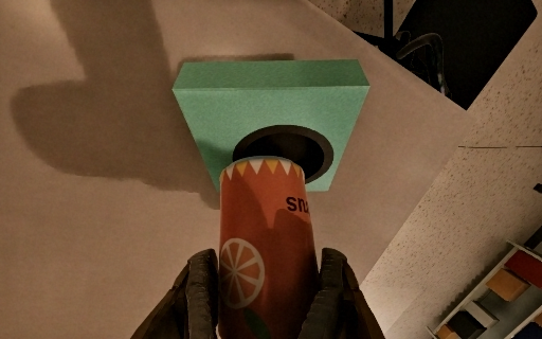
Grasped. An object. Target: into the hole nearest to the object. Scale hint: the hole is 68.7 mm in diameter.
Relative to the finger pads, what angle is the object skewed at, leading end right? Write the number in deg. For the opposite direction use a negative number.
-2

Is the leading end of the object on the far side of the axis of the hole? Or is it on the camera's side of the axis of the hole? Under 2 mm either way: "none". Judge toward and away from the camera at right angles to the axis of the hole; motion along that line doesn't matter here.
none

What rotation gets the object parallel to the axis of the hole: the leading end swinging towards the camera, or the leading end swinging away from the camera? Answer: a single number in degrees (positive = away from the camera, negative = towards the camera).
14

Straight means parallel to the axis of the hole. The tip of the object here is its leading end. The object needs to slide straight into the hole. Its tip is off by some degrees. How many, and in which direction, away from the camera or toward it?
14 degrees, toward the camera.

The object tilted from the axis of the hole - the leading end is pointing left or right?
Left

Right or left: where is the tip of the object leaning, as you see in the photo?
left

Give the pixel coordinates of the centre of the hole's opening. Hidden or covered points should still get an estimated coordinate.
(282, 162)

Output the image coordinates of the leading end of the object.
(261, 169)

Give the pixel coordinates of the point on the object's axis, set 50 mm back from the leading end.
(265, 231)

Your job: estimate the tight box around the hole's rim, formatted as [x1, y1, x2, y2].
[241, 132, 323, 183]

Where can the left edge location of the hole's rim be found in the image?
(242, 162)

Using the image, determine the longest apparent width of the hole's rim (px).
82 px

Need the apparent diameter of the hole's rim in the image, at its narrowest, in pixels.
51 px

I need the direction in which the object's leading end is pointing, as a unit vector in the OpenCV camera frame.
[-0.08, -0.92, 0.38]

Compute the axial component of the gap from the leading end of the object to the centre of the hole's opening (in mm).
7.0 mm

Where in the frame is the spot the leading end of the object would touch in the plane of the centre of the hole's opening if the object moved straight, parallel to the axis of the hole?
(261, 162)

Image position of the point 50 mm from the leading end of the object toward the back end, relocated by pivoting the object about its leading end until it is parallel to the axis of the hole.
(260, 228)

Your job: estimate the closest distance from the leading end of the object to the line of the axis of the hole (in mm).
17.7 mm
